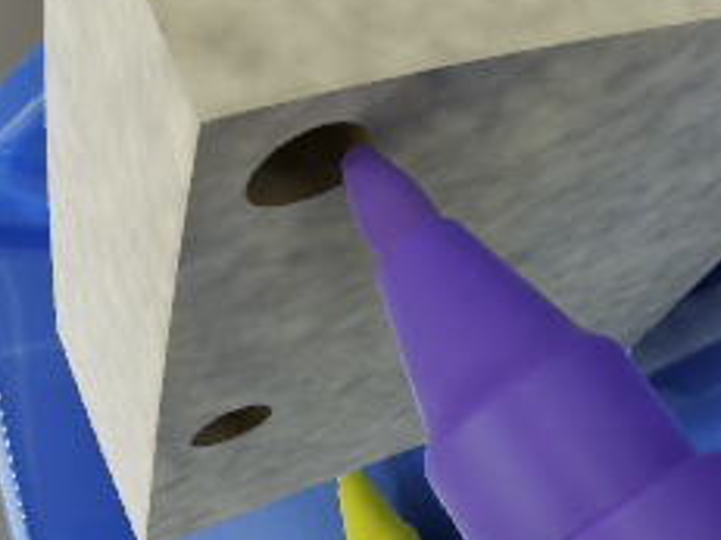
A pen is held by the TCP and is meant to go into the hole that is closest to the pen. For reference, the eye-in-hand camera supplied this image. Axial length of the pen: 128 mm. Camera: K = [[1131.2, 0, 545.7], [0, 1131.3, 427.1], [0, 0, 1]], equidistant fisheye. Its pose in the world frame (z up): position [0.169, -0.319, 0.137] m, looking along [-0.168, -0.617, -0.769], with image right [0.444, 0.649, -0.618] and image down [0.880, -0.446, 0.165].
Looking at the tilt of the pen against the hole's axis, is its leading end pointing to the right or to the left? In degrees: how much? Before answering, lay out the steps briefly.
Leading end at (351, 148)
20 mm back along its center line: (532, 416)
If it were straight, that would be at (496, 444)
The difference has a component of 43.2 px to the right
At about 18.37 px/mm, that's 43.2 / 18.37 = 2.4 mm
Its tail end leans asin(2.4 / 20) = 7° that way, so its leading end points to the left
Final answer: 7° left
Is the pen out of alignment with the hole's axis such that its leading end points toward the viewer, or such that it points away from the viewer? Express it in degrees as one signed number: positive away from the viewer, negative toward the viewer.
5
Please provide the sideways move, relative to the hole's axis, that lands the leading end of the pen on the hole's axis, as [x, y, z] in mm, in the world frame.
[0.0, -2.0, 1.6]
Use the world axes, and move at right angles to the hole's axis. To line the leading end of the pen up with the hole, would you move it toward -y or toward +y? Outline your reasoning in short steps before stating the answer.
Move to the right ≈ -2.6 mm, along [0.00, 0.74, -0.68]
Move away from the viewer ≈ 0.2 mm, along [0.00, -0.68, -0.74]
y: -2.6 × 0.74 + 0.2 × -0.68 = -2.1 mm
Final answer: -y
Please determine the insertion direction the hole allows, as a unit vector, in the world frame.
[-1.00, 0.00, 0.00]
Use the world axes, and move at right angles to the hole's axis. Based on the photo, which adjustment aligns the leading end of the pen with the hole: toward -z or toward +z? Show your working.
Move to the right ≈ -2.6 mm, along [0.00, 0.74, -0.68]
Move away from the viewer ≈ 0.2 mm, along [0.00, -0.68, -0.74]
z: -2.6 × -0.68 + 0.2 × -0.74 = 1.6 mm
Final answer: +z
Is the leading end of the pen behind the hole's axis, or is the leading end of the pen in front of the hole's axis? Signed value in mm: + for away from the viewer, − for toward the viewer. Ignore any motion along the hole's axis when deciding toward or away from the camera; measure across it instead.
-0.2
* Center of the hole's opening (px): (312, 166)
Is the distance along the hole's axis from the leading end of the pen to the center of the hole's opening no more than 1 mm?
Yes
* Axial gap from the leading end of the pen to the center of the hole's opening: 0.2 mm
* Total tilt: 8°
